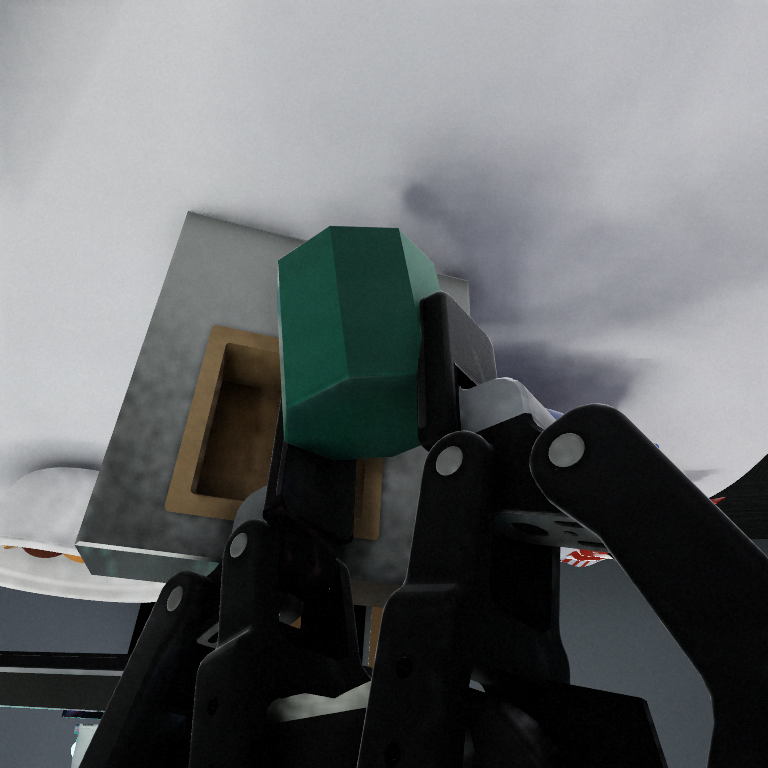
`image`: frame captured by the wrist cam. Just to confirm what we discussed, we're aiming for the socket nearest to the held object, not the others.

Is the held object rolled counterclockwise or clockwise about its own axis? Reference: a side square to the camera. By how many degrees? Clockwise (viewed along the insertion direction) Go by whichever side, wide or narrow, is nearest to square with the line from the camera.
counterclockwise, 18°
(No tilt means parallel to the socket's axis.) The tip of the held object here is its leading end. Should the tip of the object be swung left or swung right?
It should be swung left.
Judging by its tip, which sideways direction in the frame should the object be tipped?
Left
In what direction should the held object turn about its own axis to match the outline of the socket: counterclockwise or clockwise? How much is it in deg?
clockwise, 11°
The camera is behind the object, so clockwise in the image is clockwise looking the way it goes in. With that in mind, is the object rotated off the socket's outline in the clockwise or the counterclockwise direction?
It's rotated off in the counterclockwise direction.
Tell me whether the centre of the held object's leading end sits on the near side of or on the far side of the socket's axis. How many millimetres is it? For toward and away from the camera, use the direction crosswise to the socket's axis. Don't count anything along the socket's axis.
far side, 7.7 mm
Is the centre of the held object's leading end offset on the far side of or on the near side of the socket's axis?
far side
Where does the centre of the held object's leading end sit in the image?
(352, 389)
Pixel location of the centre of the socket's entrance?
(290, 426)
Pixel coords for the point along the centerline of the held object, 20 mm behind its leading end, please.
(364, 343)
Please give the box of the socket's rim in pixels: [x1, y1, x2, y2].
[189, 342, 372, 518]
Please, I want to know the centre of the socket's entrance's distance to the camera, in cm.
15.7 cm
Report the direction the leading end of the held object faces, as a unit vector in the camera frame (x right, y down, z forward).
[-0.17, 0.53, 0.83]
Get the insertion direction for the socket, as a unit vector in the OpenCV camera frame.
[-0.28, 0.50, 0.82]
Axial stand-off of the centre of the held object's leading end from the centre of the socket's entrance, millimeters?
16.6 mm
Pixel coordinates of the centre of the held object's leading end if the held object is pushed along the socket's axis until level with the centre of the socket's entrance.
(338, 418)
